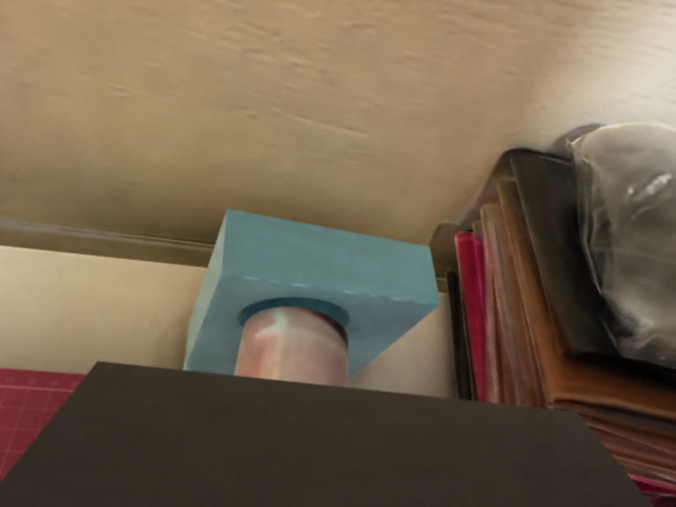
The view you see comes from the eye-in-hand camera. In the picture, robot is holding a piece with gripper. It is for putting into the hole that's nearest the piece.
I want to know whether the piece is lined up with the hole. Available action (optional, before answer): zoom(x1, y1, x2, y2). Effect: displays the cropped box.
zoom(180, 240, 400, 460)
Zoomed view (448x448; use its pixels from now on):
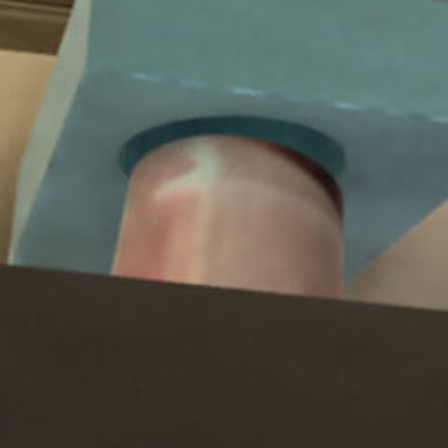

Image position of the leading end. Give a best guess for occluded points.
[237, 196]

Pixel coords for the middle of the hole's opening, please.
[233, 162]

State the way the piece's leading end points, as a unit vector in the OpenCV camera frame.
[0.02, -0.67, 0.74]

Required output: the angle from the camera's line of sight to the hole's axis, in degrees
65°

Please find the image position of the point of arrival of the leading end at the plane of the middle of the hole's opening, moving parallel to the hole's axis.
[237, 161]

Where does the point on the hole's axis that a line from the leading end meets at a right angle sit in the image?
[234, 197]

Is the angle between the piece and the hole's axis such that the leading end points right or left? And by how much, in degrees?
right, 5°

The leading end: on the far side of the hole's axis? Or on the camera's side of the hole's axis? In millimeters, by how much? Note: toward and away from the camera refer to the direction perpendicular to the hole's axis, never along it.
camera's side, 0.4 mm

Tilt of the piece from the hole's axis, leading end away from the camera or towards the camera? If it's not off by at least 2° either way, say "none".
away

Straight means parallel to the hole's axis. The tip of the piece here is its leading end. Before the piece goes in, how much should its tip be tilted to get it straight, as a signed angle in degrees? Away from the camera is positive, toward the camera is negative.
-14°
